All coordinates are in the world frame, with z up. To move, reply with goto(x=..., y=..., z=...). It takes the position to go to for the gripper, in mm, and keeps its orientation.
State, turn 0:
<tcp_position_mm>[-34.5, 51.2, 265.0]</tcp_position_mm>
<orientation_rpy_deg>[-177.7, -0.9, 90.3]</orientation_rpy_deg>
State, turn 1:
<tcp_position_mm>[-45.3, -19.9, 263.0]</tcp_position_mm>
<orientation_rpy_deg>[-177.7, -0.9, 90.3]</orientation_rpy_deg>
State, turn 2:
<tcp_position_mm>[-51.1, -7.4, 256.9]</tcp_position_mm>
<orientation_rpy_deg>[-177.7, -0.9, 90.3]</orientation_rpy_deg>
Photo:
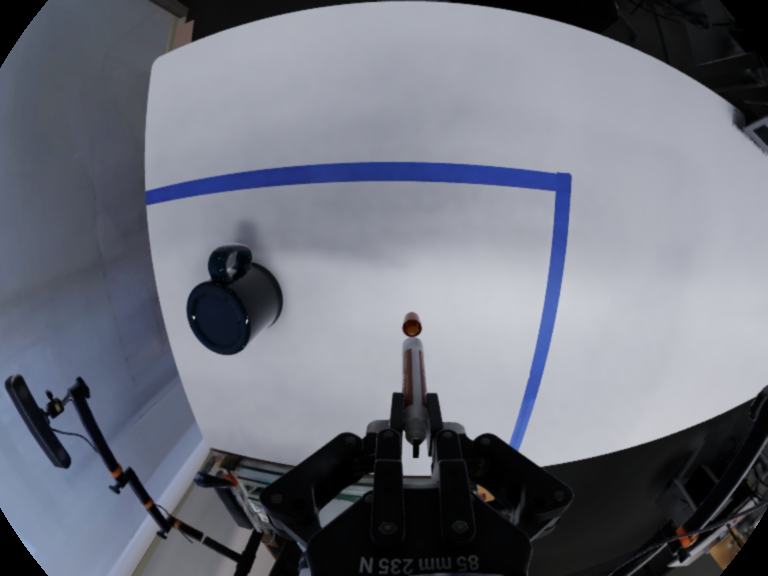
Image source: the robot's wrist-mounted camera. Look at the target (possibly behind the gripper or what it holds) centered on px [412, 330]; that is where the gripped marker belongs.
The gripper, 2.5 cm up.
goto(x=-51.1, y=-7.4, z=281.9)

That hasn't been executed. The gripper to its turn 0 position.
goto(x=-34.5, y=51.2, z=265.0)
